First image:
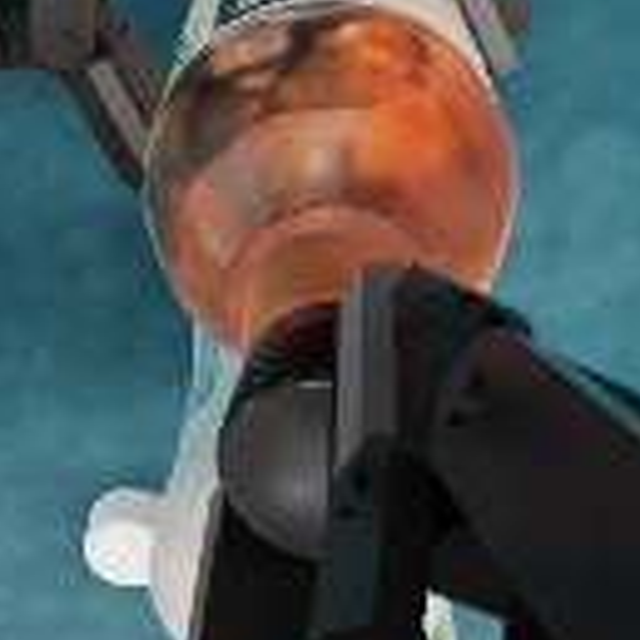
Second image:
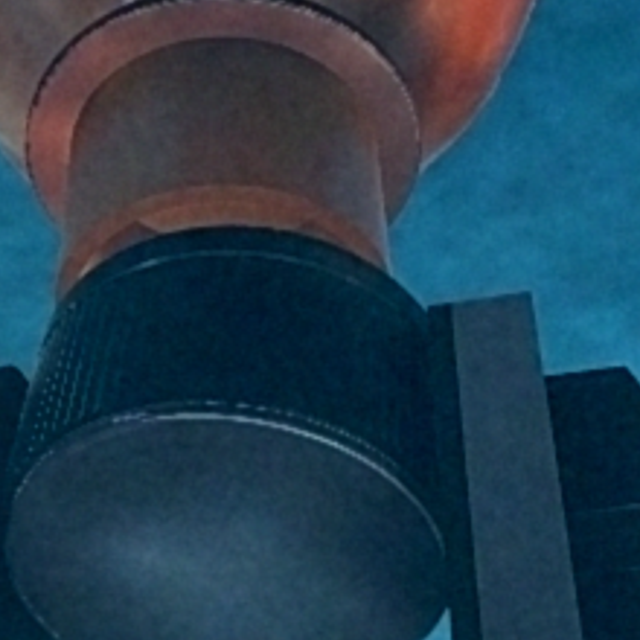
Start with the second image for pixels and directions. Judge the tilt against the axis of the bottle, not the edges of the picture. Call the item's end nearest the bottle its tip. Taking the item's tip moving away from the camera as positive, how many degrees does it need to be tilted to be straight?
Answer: -7°
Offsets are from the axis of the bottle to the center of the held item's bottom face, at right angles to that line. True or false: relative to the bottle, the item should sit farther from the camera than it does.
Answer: False
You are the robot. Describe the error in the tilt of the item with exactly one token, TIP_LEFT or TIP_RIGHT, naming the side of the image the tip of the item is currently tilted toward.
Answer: TIP_RIGHT
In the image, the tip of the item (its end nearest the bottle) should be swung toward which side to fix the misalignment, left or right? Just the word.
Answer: left
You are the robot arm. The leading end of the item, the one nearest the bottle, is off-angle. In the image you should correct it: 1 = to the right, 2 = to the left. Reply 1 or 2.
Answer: 2
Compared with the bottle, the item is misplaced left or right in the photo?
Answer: Right
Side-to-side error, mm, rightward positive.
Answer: 1 mm
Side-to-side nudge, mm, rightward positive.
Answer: -1 mm
